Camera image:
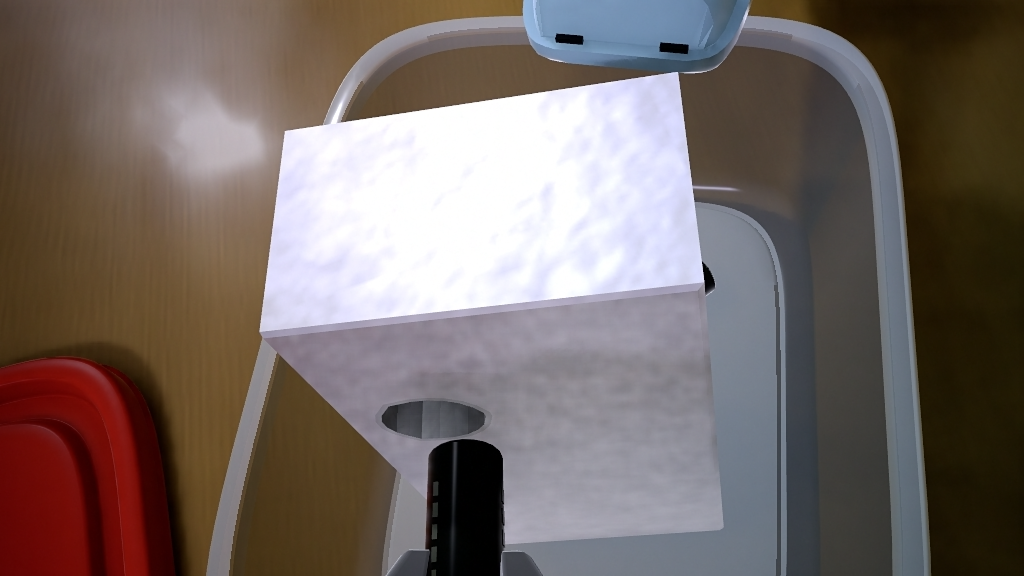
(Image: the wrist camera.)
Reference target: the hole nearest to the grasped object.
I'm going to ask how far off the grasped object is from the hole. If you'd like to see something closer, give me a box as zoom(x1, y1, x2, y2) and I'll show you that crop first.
zoom(290, 226, 640, 576)
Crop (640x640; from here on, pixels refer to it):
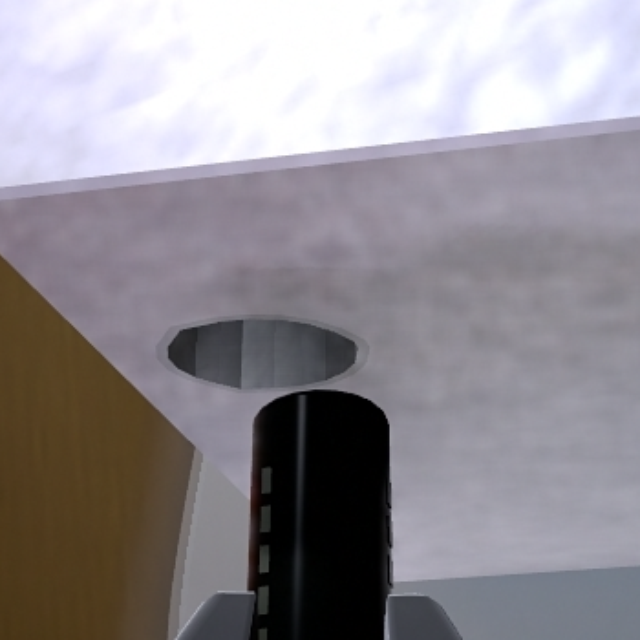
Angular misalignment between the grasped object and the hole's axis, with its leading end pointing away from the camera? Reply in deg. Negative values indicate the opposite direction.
10
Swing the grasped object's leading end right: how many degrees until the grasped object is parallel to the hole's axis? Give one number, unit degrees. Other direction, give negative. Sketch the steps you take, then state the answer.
Leading end at (321, 405)
10 mm back along its center line: (320, 527)
If it were straight, that would be at (319, 536)
The difference has a component of 0.1 px right
At about 13.78 px/mm, that's 0.1 / 13.78 = 0.0 mm
Its rear end leans asin(0.0 / 10) = 0° that way
So: 0
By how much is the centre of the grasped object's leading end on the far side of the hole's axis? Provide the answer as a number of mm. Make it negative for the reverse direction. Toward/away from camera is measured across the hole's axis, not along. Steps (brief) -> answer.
Leading end at (321, 405), hole at (260, 355)
Gap along the axis ≈ 5.8 mm
Pushed straight in, it lands at (321, 334)
Its miss has a component of 21.7 px towards the camera
Scale that way ≈ 4.69 px/mm
Offset = 21.7 / 4.69 = 4.6 mm
So: -4.6
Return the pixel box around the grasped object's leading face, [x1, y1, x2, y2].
[255, 372, 386, 437]
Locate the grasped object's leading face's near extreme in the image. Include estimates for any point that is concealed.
(322, 371)
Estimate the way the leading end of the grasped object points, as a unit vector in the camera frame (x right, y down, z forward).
[-0.02, -0.77, 0.63]
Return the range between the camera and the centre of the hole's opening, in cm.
14.2 cm
